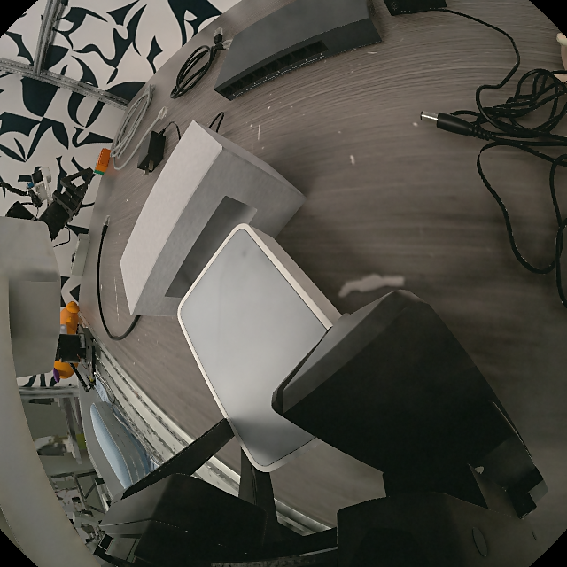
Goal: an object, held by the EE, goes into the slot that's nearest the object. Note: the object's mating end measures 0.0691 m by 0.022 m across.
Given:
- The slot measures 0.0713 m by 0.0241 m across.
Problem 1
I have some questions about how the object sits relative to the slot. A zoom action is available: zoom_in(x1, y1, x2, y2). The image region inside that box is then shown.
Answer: zoom_in(40, 80, 360, 400)
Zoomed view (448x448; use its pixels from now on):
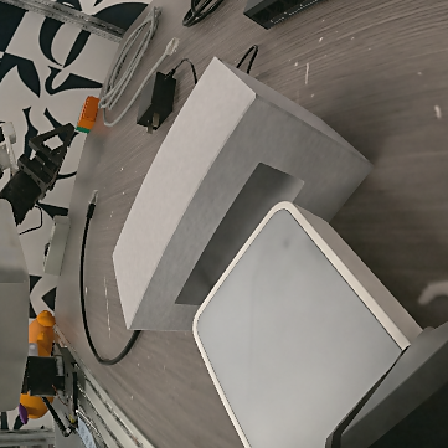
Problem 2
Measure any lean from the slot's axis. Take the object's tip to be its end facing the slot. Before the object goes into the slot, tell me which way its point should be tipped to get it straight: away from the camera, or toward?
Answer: Toward
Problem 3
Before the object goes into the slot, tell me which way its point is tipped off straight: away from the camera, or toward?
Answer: Away
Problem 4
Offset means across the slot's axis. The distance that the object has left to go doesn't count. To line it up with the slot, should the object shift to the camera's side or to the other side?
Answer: the camera's side
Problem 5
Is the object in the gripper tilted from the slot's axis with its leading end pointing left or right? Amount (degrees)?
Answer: 1 degree left
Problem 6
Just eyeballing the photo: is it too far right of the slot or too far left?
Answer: It's too far right.
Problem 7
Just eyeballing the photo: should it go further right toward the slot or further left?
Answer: It should go further left.
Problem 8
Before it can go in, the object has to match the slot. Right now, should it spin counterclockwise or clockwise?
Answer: counterclockwise
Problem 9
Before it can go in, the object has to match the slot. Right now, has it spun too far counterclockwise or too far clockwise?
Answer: clockwise
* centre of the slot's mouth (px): [234, 245]
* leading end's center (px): [250, 269]
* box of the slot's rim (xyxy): [173, 161, 306, 306]
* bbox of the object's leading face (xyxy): [192, 199, 313, 324]
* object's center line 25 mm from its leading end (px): [276, 313]
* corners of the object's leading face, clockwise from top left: [277, 199], [313, 218], [230, 324], [192, 317]
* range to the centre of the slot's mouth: 14.6 cm
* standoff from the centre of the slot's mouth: 7 mm
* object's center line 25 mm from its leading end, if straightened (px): [276, 315]
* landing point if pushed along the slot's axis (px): [243, 257]
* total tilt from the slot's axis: 4 degrees
